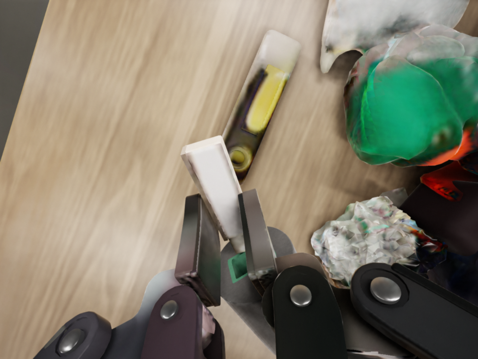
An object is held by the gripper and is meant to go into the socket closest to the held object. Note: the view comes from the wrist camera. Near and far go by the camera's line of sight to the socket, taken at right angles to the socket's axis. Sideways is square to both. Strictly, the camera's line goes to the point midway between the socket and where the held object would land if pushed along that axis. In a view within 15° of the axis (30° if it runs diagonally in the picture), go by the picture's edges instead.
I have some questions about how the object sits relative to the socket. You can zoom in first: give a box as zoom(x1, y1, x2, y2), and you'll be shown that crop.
zoom(160, 160, 310, 310)
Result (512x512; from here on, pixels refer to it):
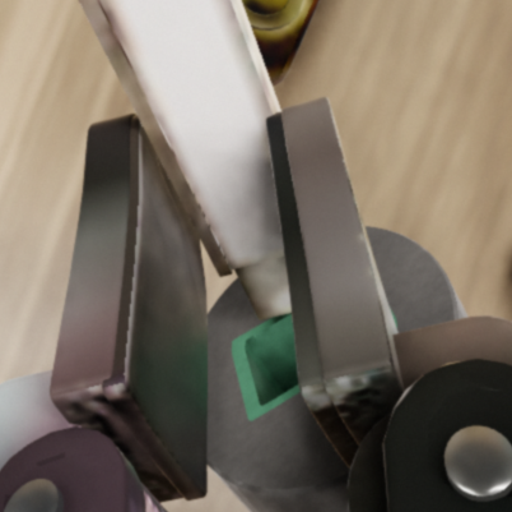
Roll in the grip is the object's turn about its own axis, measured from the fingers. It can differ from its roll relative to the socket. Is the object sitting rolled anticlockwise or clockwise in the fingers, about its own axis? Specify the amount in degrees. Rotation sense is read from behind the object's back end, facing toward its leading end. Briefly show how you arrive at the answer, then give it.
Across its leading end, its midline runs from (257, 308) to (334, 289)
Square in the fingers, that would run from (257, 308) to (334, 289)
So it's rolled about 0°
Answer: 0 degrees
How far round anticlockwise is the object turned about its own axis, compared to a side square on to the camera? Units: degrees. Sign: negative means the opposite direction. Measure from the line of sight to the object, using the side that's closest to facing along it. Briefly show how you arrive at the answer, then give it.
Across its leading end, its midline runs from (257, 308) to (334, 289)
Square to the camera, that would run from (259, 316) to (332, 282)
So it's rolled about 13° clockwise
Answer: -13
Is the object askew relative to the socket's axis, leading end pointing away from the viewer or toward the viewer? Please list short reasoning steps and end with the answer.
If it were straight, the object would be seen about 47° from end-on
It's seen about 39° from end-on
Its back end leans 47 - 39 = 8° toward the viewer, so its leading end points away from the viewer
Answer: away
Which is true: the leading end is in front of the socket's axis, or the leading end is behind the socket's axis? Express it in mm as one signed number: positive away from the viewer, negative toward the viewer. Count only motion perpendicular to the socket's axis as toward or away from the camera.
6.4
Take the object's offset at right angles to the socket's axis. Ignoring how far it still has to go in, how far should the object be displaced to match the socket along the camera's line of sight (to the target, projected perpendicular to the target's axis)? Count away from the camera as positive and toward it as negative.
-6.4 mm
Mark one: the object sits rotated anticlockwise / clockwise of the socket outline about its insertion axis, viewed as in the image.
clockwise
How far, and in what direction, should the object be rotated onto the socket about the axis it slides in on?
12 degrees counterclockwise
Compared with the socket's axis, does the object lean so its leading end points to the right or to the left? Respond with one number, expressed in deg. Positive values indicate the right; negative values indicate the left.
-7
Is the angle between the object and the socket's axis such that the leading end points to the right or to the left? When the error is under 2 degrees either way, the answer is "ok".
left
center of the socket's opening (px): (311, 338)
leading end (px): (296, 299)
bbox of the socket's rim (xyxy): [242, 276, 387, 406]
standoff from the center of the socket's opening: 1.2 mm
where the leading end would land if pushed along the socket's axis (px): (299, 304)
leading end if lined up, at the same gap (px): (307, 332)
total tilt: 11 degrees
